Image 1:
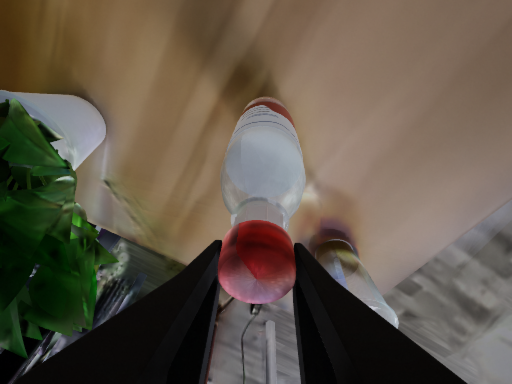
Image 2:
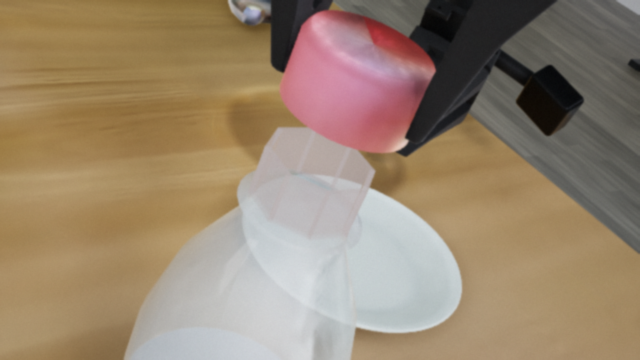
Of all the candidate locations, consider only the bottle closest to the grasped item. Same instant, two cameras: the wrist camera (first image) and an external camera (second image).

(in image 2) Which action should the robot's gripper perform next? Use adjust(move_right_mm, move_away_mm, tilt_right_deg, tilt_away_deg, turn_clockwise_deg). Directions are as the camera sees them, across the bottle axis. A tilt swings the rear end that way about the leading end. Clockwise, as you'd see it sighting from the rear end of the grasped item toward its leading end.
adjust(-0.8, -4.6, -1, 0, 0)

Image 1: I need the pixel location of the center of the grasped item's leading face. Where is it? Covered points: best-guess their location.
(257, 249)

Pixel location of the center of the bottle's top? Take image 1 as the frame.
(258, 240)

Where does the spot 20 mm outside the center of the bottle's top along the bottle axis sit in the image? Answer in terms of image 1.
(256, 270)

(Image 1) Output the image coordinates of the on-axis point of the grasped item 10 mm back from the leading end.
(257, 265)

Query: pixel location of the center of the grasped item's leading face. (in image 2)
(345, 109)

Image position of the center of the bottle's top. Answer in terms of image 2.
(321, 158)

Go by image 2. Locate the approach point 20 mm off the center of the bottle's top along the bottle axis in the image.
(352, 84)

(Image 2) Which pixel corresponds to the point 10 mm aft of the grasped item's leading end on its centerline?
(362, 72)

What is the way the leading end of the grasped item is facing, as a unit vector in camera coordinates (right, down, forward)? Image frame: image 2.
[-0.35, 0.78, 0.52]

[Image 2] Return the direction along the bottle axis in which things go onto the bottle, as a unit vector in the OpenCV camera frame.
[-0.34, 0.78, 0.52]

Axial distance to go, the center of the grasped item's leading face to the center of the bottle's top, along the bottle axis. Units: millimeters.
11.7 mm

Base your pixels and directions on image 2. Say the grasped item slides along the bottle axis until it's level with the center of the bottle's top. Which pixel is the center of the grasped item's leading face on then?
(327, 150)

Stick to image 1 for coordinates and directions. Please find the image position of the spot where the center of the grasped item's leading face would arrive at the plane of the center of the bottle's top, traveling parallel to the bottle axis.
(258, 232)
